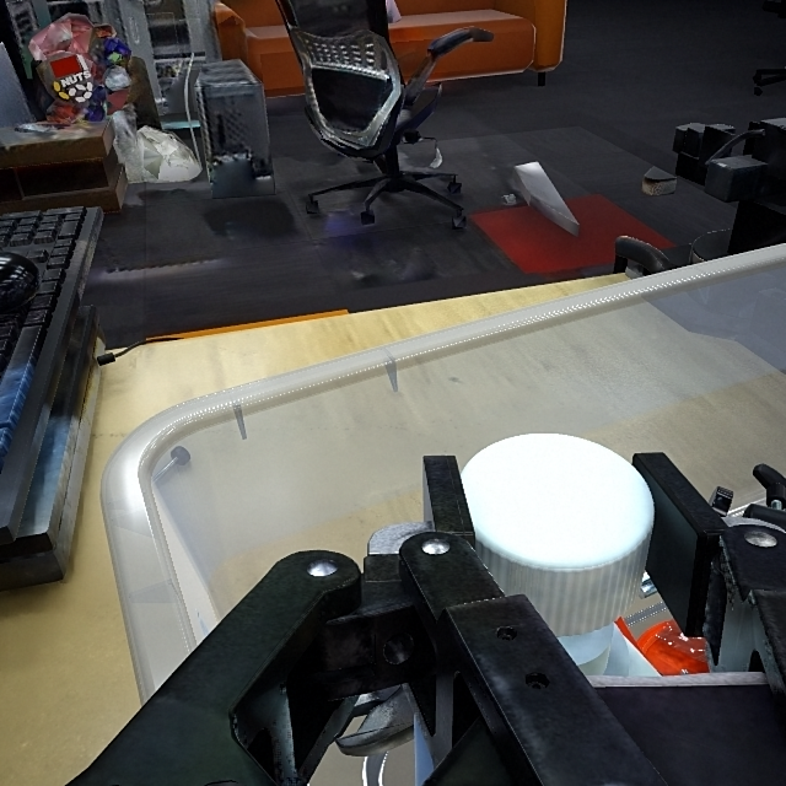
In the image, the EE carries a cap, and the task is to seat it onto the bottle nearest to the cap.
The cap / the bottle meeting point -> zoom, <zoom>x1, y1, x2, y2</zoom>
<zoom>390, 470, 690, 770</zoom>
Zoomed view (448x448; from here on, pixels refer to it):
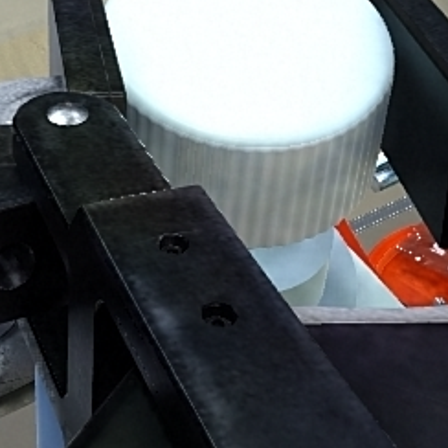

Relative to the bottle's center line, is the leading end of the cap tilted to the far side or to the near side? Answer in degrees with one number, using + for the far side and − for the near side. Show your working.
If it were straight, the cap would be seen about 45° from end-on
It's seen about 42° from end-on
Its upper end leans 45 - 42 = 3° to the near side, so its leading end points to the far side
Answer: +3

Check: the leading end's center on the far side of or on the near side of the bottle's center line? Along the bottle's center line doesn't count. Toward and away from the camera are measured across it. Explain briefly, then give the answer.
Leading end at [233, 133], bottle at [243, 219]
Gap along the axis ≈ 22.8 mm
Pushed straight on, it lands at [220, 235]
Its miss has a component of 20.6 px to the near side
Scale that way ≈ 4.94 px/mm
Offset = 20.6 / 4.94 = 4.2 mm
Answer: Near side

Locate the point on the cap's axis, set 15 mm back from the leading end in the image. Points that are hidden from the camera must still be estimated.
[240, 60]

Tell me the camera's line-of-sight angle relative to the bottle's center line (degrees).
41 degrees

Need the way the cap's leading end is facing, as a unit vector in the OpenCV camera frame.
[0.05, 0.81, 0.59]

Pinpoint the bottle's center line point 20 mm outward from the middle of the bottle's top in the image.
[255, 130]

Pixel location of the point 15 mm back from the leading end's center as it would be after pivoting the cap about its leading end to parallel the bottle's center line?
[241, 57]

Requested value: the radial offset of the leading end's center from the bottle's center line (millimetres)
5.3 mm
